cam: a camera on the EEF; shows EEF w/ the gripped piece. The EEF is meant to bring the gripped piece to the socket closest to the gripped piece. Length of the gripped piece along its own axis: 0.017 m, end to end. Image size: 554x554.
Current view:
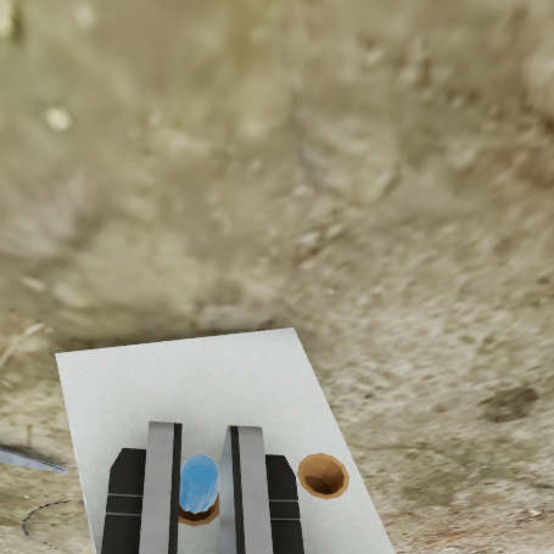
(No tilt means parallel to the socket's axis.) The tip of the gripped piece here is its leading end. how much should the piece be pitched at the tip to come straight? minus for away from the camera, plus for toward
+10.2°
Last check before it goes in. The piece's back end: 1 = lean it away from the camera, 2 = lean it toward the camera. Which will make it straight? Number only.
1
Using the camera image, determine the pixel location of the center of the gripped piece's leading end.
[195, 493]
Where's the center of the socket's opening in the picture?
[193, 500]
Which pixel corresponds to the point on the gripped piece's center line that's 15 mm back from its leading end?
[200, 472]
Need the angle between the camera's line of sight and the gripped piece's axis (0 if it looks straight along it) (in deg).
19.1 deg
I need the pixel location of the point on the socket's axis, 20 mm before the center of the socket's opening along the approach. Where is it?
[201, 459]
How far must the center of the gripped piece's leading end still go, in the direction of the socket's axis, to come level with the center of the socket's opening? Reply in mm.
2.9 mm
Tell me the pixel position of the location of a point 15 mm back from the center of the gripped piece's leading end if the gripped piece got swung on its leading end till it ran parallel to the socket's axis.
[200, 462]
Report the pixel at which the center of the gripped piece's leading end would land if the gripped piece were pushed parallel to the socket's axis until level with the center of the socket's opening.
[194, 498]
